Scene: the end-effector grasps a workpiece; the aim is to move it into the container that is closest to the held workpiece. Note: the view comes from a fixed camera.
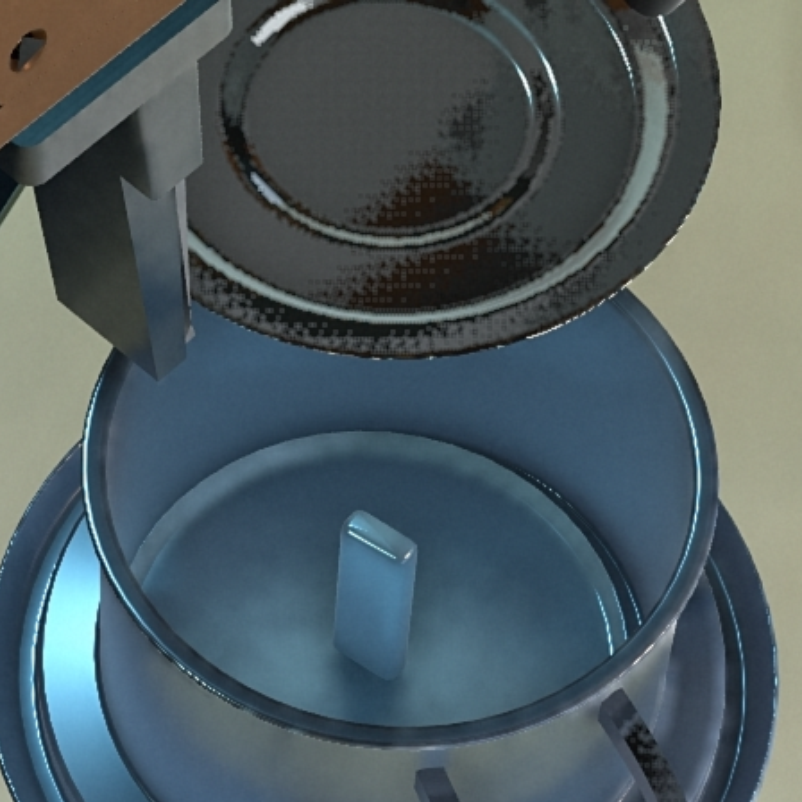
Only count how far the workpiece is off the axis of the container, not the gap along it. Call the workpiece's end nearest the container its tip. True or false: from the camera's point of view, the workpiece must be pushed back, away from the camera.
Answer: False
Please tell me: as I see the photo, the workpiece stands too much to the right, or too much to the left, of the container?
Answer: Too much to the left
